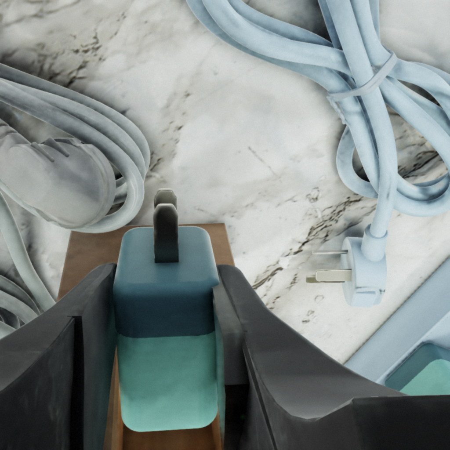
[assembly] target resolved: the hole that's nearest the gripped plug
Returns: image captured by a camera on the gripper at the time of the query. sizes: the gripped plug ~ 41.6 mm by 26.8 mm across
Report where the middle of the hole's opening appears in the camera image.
(167,399)

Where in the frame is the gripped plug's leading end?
(169,385)

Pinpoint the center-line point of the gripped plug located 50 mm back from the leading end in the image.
(166,237)

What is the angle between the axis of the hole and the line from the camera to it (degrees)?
37°

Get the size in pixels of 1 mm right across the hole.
3.1

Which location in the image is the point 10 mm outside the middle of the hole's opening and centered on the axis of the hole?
(167,379)

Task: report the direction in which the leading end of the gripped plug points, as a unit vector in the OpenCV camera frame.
[-0.02, 0.93, 0.37]

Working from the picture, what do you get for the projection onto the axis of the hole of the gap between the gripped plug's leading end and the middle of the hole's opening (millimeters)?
12.1 mm

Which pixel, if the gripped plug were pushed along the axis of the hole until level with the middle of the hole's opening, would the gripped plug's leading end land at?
(169,409)

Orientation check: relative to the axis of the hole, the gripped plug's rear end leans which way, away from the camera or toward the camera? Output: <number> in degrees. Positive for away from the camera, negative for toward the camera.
12

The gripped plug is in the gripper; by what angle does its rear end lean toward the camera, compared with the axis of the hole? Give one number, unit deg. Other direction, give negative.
-12

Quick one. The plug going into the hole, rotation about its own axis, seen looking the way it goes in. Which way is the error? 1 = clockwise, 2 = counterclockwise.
1

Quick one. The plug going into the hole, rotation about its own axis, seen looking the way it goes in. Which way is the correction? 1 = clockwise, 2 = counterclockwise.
2

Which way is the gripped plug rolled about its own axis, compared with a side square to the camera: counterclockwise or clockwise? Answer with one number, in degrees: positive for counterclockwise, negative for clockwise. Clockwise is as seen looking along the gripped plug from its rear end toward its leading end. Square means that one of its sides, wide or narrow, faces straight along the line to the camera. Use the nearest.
0

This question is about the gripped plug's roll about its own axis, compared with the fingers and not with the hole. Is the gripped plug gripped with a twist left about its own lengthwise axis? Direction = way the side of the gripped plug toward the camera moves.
No

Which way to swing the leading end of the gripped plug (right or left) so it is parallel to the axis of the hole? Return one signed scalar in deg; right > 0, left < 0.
-1

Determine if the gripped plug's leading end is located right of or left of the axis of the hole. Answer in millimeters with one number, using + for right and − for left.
0.6

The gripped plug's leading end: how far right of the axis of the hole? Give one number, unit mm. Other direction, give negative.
0.6

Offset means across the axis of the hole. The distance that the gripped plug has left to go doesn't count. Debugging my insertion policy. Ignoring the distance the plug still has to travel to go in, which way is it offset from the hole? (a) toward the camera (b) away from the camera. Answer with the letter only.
a

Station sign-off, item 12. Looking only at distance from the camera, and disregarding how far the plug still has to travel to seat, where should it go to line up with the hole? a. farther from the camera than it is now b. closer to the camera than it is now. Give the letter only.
a

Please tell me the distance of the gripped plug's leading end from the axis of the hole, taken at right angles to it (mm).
3.9 mm
